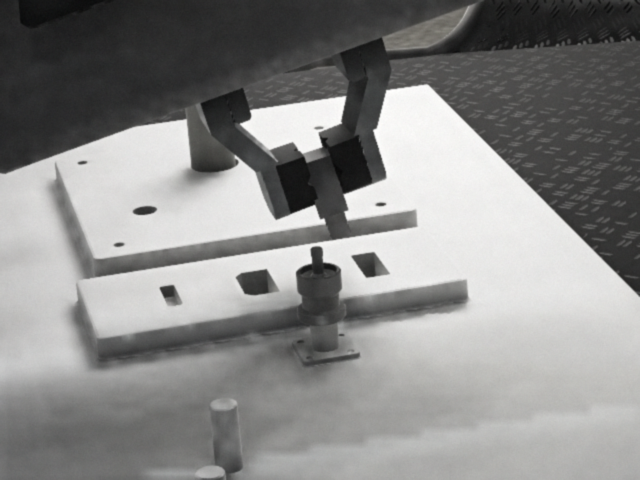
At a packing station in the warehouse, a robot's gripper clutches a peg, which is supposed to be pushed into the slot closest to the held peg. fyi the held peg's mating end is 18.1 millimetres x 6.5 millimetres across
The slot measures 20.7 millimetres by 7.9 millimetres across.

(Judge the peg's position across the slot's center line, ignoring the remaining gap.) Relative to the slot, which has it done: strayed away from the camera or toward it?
toward
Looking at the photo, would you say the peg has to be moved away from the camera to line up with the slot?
Yes
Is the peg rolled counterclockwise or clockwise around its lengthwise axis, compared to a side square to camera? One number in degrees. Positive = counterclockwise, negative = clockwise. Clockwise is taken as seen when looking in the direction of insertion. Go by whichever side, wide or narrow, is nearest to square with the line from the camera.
0.9
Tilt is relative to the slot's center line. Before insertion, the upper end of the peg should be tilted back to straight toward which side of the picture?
Right
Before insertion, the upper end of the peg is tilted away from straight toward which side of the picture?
Left
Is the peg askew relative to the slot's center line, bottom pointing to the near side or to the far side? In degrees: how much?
Far side, 1.3°
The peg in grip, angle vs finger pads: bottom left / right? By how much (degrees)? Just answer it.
Left, 0.1°
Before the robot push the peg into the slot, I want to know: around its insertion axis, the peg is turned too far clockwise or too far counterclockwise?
Too far clockwise
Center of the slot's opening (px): (370, 264)
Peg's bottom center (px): (337, 227)
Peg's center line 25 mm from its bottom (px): (315, 156)
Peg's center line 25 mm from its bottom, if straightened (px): (332, 153)
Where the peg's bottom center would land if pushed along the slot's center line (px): (341, 268)
